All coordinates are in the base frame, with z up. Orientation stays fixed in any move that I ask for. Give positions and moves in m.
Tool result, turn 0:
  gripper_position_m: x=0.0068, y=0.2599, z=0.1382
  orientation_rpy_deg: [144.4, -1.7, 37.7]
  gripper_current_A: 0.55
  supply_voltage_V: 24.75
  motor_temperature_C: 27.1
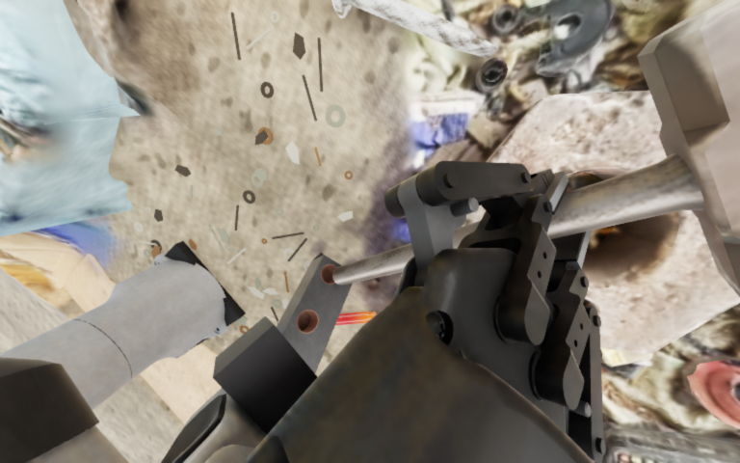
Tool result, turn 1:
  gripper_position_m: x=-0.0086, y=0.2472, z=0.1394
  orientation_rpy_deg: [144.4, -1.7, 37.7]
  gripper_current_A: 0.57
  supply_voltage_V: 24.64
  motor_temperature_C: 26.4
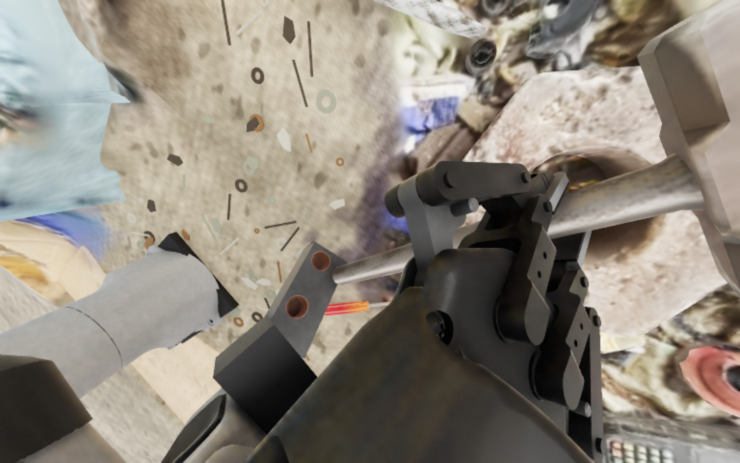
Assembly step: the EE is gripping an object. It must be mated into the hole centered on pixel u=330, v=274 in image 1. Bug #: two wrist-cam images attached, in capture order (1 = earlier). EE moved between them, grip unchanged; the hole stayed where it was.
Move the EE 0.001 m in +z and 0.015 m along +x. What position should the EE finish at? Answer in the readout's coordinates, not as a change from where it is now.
x=0.0064, y=0.2472, z=0.1404
